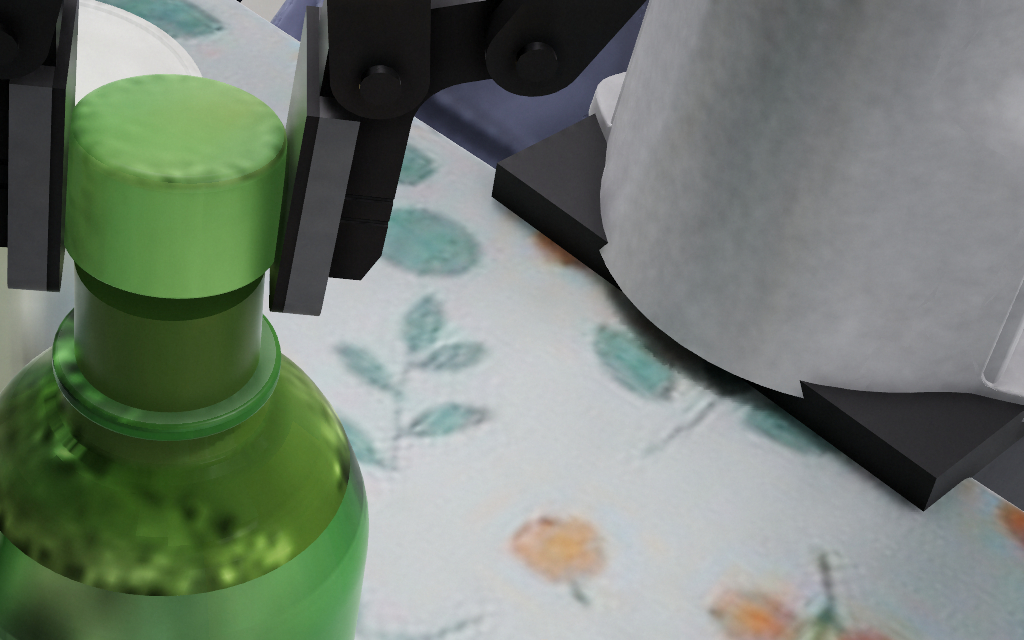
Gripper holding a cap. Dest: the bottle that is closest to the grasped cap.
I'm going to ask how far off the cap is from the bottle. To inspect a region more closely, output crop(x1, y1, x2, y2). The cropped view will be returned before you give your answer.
crop(20, 70, 330, 380)
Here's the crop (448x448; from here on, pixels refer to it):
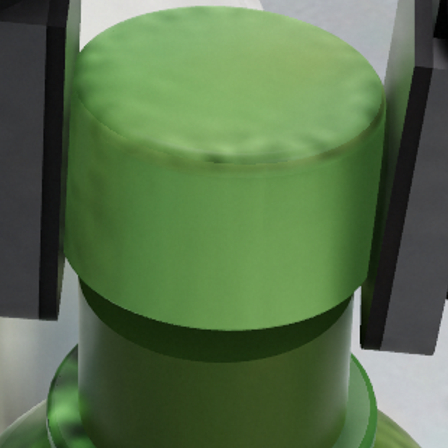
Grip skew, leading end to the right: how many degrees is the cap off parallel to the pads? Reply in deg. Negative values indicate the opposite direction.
2
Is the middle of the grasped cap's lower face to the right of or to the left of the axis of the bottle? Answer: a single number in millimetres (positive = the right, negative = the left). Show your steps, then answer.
Leading end at (219, 241), bottle at (217, 270)
Gap along the axis ≈ 3.7 mm
Pushed straight on, it lands at (218, 271)
Its miss has a component of 0.2 px to the right
Scale that way ≈ 10.66 px/mm
Offset = 0.2 / 10.66 = 0.0 mm
Final answer: 0.0
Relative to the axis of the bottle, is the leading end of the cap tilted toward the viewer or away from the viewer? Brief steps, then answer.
If it were straight, the cap would be seen about 50° from end-on
It's seen about 56° from end-on
Its tail end leans 56 - 50 = 6° away from the viewer, so its leading end points toward the viewer
Final answer: toward
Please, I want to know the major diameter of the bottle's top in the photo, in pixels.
277 px
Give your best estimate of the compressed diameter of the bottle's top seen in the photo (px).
177 px
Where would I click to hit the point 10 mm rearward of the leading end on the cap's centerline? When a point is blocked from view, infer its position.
(224, 151)
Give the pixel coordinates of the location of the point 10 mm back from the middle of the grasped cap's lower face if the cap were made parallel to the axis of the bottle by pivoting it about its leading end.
(222, 158)
